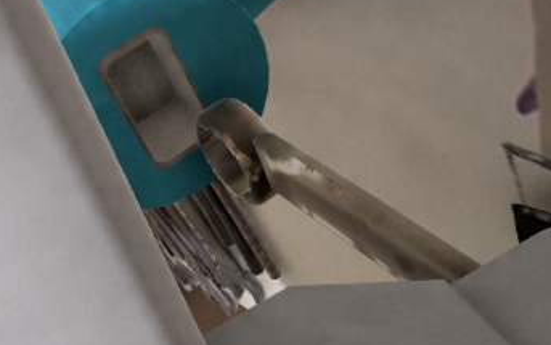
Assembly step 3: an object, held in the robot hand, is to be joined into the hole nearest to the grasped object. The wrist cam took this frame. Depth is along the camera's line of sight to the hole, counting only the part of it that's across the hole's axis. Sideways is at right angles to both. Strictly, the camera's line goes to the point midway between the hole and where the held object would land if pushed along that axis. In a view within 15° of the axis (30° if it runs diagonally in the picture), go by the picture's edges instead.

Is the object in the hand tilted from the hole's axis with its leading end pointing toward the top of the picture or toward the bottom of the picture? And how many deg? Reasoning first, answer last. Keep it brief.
Leading end at (213, 134)
50 mm back along its center line: (364, 230)
If it were straight, that would be at (341, 259)
The difference has a component of 36.2 px toward the top of the picture
At about 6.02 px/mm, that's 36.2 / 6.02 = 6.0 mm
Its back end leans asin(6.0 / 50) = 7° that way, so its leading end points toward the bottom of the picture
=> Down, 7°
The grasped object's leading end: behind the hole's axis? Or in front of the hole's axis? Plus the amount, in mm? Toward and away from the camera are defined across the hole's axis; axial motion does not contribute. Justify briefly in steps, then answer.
Leading end at (213, 134), hole at (159, 100)
Gap along the axis ≈ 2.3 mm
Pushed straight in, it lands at (208, 129)
Its miss has a component of 55.4 px away from the viewer
Scale that way ≈ 4.03 px/mm
Offset = 55.4 / 4.03 = 13.7 mm
=> Behind, 13.7 mm
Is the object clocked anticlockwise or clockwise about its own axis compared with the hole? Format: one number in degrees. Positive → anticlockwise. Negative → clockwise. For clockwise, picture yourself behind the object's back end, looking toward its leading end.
-4
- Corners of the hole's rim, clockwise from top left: (99, 66), (160, 28), (214, 130), (159, 167)
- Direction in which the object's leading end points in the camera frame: [-0.58, -0.28, 0.77]
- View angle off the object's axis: 37°
